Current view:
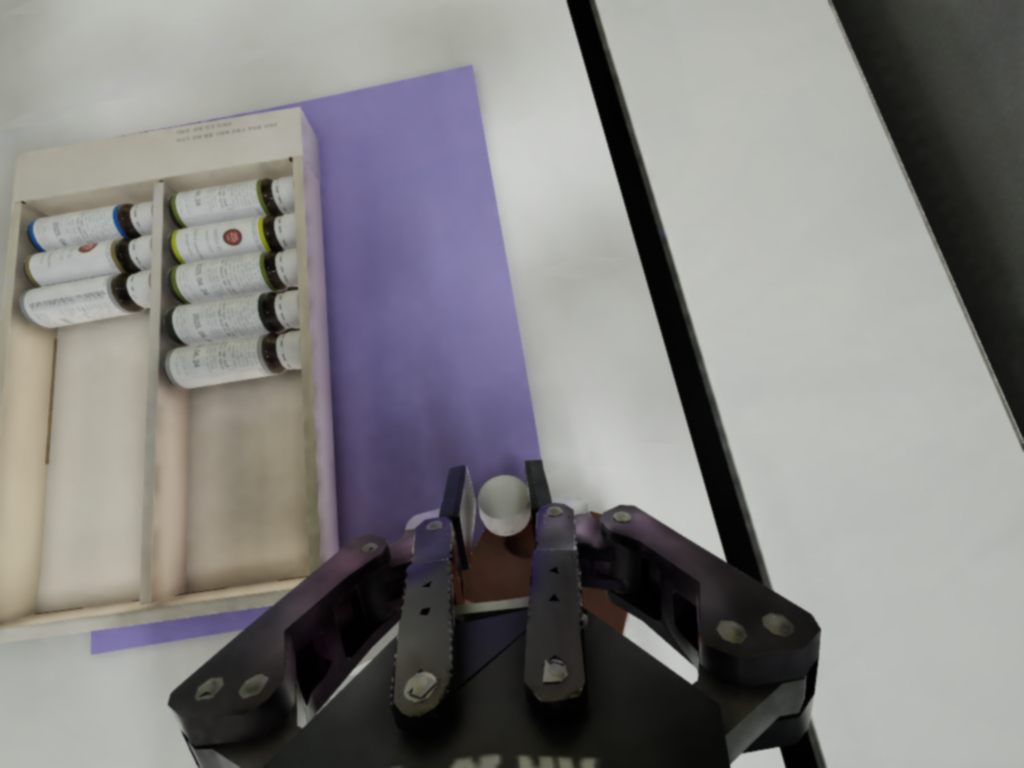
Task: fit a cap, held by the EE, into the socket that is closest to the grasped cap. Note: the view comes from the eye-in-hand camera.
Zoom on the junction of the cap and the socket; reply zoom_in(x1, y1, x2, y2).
zoom_in(430, 460, 590, 620)
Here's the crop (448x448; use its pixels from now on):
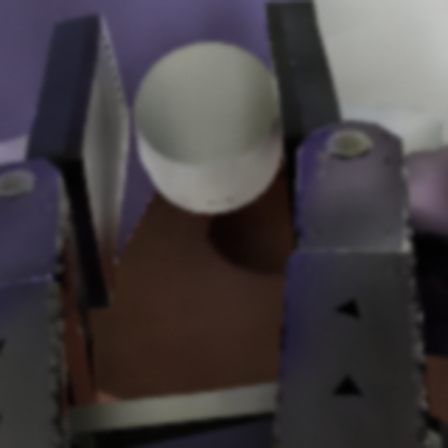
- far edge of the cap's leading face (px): (207, 93)
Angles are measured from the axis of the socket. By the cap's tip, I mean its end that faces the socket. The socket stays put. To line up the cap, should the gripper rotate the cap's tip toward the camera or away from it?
Rotate the tip 8° toward the camera.
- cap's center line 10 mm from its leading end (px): (208, 114)
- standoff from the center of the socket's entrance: 9.8 mm
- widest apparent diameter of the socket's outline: 149 px
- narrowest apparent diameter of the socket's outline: 126 px
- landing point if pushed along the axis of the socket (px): (220, 191)
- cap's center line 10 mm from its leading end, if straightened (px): (207, 107)
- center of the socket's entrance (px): (275, 207)
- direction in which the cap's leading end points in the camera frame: [0.08, 0.73, 0.68]
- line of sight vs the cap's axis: 31°
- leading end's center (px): (214, 151)
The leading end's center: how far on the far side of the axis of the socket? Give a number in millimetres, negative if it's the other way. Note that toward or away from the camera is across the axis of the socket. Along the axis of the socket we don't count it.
4.4
